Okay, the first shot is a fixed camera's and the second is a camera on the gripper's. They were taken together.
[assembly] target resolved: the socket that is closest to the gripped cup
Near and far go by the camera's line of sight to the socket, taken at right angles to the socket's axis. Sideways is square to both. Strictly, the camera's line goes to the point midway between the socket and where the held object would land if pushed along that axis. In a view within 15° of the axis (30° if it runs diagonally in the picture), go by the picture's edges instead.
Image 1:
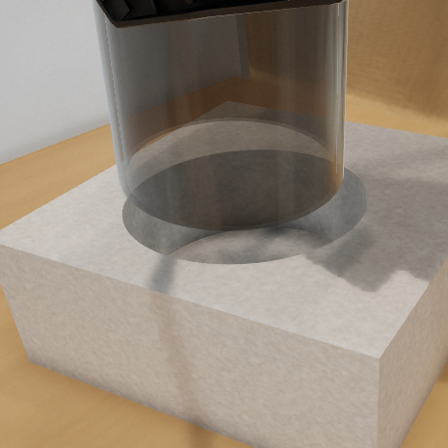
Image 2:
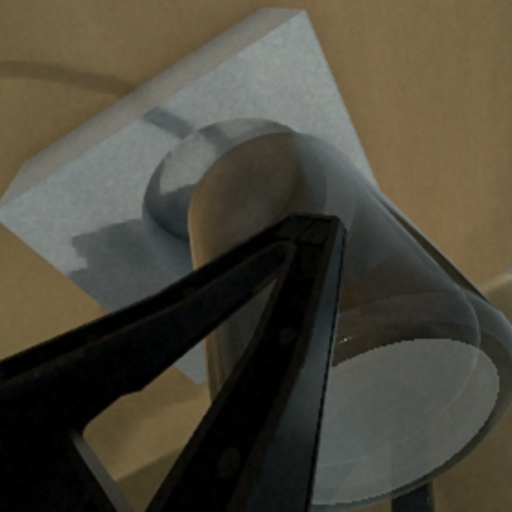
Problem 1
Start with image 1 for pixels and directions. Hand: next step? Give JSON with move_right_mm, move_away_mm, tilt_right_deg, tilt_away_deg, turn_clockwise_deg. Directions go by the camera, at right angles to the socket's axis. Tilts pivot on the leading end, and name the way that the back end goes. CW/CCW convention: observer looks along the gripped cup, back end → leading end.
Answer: {"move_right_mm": 3.3, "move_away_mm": -14.4, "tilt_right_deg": -3, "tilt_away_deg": 5, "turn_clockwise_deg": 0}

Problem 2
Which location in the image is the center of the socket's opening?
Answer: (247, 198)

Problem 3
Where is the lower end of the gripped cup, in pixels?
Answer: (233, 167)

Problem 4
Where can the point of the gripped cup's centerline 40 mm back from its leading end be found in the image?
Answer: (226, 44)

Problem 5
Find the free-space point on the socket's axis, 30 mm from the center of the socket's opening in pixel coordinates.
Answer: (237, 105)

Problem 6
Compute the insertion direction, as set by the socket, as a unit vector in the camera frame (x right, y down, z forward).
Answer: [0.01, 0.81, 0.59]

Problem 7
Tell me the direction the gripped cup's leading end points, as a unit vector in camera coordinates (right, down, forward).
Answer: [-0.05, 0.75, 0.66]

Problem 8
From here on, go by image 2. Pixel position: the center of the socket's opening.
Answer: (240, 210)

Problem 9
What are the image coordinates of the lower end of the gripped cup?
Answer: (277, 217)

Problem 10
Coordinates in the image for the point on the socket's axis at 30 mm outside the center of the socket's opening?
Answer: (264, 253)

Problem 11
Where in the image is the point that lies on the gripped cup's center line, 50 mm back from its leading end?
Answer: (321, 306)

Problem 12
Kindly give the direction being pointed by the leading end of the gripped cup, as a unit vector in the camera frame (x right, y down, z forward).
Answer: [-0.19, -0.43, 0.88]

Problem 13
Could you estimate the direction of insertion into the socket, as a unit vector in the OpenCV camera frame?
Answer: [-0.29, -0.41, 0.86]

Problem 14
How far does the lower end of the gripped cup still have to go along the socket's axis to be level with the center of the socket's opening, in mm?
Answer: 4.3 mm

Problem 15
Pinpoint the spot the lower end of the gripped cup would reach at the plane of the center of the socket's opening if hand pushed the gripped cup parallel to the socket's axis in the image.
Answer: (274, 211)

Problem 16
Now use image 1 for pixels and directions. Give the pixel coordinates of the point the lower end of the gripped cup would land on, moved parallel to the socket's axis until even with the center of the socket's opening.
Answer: (234, 179)
